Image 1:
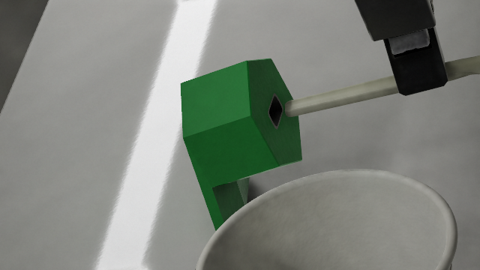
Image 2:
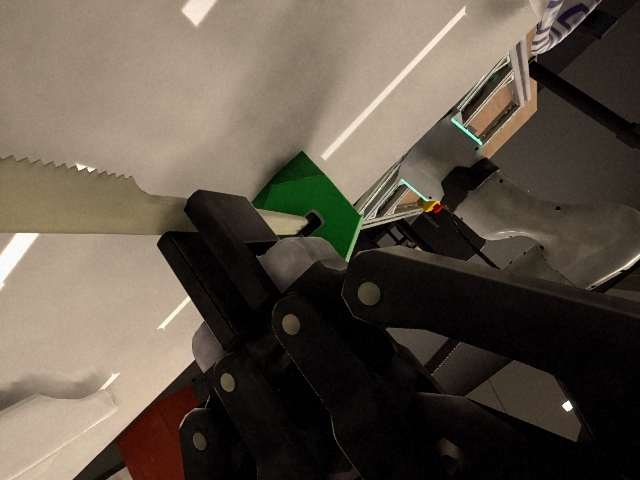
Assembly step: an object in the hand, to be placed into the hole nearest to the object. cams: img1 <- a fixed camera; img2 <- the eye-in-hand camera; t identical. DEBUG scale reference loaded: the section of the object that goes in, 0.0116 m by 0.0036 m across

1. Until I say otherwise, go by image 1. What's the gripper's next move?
Swing the object's tail end 5° toward the top of the picture and 14° nearer to the camera, pivoting on its leading end. Then slide it straight in.

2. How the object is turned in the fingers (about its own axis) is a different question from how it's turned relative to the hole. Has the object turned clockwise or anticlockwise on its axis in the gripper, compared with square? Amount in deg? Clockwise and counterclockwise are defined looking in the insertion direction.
Clockwise, 3°
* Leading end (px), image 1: (285, 109)
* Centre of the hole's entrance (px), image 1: (275, 111)
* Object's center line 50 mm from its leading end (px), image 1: (394, 84)
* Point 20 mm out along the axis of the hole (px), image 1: (315, 98)
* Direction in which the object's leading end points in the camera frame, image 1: [-0.96, 0.23, 0.16]
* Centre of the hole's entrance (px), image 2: (305, 227)
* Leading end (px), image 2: (301, 225)
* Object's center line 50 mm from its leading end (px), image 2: (230, 220)
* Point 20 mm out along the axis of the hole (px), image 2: (295, 226)
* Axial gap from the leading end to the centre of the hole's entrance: 4 mm
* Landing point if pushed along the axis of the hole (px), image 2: (303, 225)
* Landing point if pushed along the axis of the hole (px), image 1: (277, 112)

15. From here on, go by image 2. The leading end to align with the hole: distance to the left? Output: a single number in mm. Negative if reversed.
-1

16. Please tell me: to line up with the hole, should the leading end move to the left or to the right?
Right
